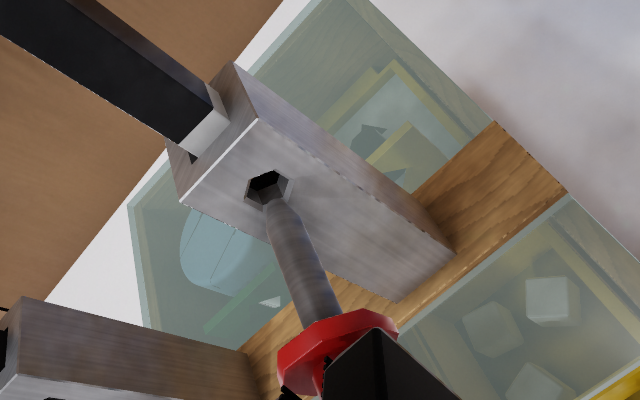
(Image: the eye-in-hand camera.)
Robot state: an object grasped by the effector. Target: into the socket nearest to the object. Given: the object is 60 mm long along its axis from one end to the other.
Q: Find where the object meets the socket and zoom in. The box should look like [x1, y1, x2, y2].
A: [170, 130, 430, 390]
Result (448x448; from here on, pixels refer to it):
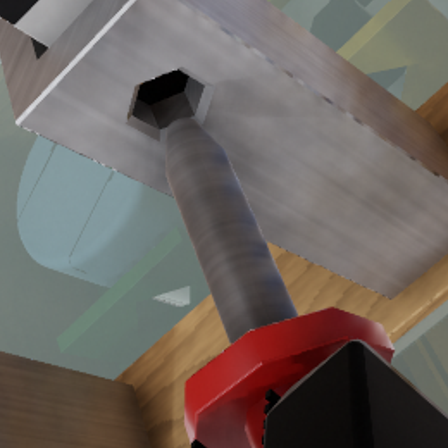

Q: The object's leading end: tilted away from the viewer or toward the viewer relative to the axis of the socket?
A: Toward

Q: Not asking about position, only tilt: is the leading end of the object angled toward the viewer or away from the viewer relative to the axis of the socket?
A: Toward

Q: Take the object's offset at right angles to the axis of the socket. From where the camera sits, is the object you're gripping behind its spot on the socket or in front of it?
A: In front

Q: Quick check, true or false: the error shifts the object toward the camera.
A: True
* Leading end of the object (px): (181, 127)
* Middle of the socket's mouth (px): (170, 104)
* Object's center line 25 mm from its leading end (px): (272, 348)
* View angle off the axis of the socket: 44 degrees
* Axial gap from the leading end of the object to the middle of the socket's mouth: 5 mm
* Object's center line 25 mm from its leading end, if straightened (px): (270, 335)
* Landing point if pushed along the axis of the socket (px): (166, 93)
